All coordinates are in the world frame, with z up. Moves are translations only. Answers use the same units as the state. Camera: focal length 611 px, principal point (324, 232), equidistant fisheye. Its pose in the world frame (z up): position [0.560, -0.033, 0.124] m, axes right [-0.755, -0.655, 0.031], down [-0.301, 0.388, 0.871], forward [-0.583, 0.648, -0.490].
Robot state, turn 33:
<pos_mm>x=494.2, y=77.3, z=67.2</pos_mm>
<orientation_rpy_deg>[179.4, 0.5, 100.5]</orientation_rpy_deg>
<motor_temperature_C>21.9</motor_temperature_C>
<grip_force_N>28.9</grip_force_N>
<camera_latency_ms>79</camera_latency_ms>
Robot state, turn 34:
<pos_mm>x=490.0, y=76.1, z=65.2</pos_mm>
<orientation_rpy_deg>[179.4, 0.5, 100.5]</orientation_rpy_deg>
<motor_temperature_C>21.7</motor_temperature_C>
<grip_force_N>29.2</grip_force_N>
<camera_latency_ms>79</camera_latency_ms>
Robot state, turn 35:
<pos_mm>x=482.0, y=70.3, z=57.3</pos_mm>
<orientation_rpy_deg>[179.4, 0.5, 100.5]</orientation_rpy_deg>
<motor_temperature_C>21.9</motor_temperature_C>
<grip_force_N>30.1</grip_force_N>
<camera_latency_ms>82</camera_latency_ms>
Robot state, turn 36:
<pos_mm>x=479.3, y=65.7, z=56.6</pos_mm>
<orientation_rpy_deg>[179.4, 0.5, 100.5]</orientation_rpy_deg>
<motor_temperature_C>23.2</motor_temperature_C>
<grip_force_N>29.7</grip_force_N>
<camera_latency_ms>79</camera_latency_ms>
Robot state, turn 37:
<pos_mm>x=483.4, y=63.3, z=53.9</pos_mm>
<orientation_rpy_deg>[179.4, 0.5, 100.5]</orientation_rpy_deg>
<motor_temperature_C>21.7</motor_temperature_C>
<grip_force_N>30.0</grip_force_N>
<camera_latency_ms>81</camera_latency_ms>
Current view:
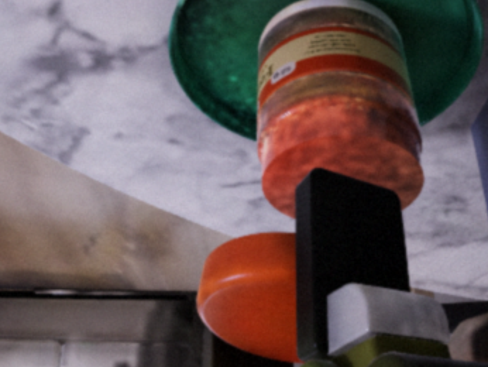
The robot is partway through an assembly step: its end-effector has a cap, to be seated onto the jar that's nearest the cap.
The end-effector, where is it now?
x=483.4, y=63.3, z=53.9

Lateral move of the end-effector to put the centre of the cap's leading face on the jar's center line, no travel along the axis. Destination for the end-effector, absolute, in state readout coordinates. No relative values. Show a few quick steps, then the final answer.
Now at x=483.4, y=63.3, z=53.9
Move by x=-7.8, y=-8.2, z=0.0
x: 483.4 - 7.8 = 475.6
y: 63.3 - 8.2 = 55.1
z: 53.9 + 0.0 = 53.9
Answer: x=475.6, y=55.1, z=53.9

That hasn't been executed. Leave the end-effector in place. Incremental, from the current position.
x=0.0, y=0.0, z=0.0
